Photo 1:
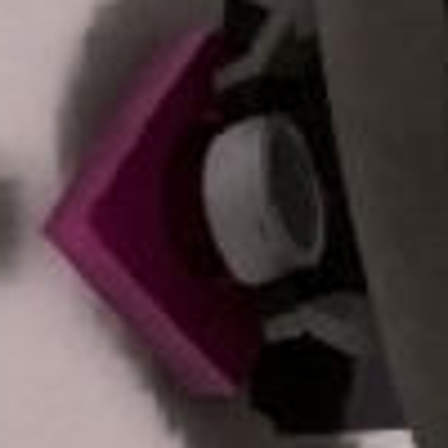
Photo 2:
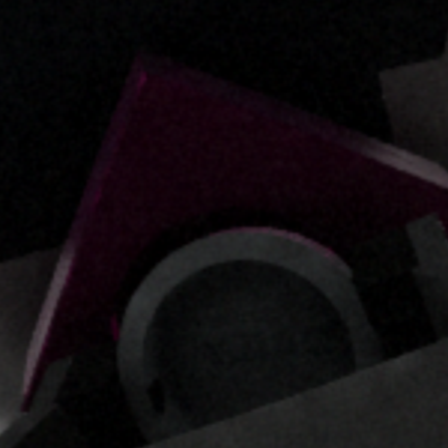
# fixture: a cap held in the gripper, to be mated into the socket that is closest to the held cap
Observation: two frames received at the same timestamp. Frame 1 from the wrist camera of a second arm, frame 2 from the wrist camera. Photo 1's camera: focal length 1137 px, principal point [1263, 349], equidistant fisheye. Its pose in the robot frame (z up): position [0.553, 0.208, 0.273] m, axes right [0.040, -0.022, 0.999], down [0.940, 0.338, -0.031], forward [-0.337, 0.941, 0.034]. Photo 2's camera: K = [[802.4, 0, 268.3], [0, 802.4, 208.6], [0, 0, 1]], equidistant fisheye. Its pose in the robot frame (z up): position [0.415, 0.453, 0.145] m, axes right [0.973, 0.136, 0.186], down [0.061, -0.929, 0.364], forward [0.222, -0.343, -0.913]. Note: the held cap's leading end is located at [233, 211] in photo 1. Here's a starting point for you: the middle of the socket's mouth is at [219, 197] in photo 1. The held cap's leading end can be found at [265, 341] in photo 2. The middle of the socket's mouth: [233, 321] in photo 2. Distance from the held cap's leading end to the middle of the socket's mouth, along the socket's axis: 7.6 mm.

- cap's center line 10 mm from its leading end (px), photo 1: [265, 199]
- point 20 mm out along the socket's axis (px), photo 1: [266, 189]
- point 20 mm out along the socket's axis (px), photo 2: [252, 383]
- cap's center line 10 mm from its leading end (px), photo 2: [256, 354]
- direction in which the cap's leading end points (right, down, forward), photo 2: [0.15, -0.05, 0.99]
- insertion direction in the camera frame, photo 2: [-0.19, -0.36, 0.91]
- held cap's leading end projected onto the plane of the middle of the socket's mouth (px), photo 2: [258, 319]
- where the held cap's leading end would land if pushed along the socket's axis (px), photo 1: [216, 214]
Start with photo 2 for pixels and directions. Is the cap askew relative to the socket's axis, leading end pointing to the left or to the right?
right
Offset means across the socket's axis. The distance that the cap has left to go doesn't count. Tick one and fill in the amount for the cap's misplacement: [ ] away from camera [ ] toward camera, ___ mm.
Away from camera, 1.2 mm
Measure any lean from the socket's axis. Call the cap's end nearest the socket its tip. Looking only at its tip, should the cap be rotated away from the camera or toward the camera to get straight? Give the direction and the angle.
Toward the camera, 24°
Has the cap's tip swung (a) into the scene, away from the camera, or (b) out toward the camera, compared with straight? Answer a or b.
a
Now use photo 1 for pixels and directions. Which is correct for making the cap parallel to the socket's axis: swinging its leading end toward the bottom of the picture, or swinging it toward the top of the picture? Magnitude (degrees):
9 degrees up
